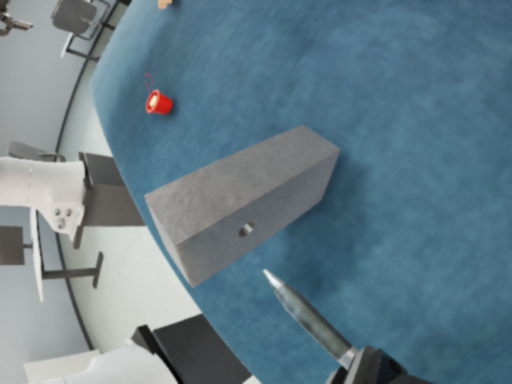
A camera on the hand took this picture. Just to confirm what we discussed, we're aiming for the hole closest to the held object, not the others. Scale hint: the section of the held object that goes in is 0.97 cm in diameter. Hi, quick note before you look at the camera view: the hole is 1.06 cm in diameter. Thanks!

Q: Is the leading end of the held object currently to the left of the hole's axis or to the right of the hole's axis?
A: Left
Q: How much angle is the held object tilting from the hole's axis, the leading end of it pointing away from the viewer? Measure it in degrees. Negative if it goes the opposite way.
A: +6
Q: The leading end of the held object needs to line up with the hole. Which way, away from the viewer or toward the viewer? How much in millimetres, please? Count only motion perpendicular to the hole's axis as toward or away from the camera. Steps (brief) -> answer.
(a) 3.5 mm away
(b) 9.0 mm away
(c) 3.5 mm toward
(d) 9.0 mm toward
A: Leading end at (264, 270), hole at (246, 229)
Gap along the axis ≈ 21.1 mm
Pushed straight in, it lands at (237, 241)
Its miss has a component of 2.8 px away from the viewer
Scale that way ≈ 0.81 px/mm
Offset = 2.8 / 0.81 = 3.5 mm
Answer: c
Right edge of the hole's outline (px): (254, 222)
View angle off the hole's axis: 65°
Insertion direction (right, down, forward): [-0.64, -0.59, 0.49]
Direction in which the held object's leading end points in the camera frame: [-0.61, -0.54, 0.57]
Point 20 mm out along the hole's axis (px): (273, 257)
